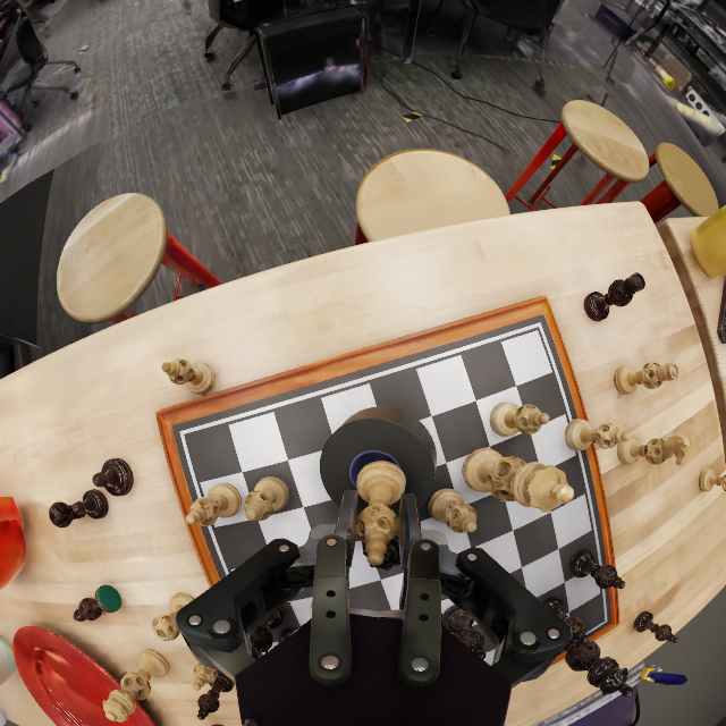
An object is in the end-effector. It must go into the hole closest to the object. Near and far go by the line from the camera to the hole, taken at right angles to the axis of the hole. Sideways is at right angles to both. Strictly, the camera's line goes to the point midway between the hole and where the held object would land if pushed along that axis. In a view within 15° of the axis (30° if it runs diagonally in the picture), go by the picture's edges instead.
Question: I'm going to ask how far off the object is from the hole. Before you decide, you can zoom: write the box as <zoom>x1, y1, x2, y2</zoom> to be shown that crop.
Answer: <zoom>260, 390, 450, 580</zoom>
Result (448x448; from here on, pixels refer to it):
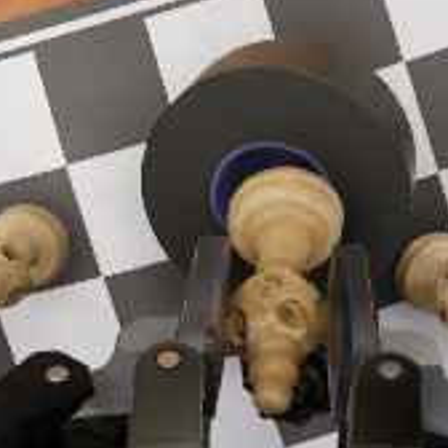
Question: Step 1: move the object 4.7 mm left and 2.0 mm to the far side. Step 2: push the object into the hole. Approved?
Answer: No. Swing the object's back end 11 deg left and 4 deg to the near side, pivoting on its leading end. Then make that move, and slide it straight in.
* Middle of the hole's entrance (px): (271, 199)
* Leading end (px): (285, 212)
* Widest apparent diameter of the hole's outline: 116 px
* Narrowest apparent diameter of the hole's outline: 102 px
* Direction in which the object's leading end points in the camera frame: [0.07, -0.26, 0.96]
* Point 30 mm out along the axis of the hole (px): (245, 253)
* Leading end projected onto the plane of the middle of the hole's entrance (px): (290, 200)
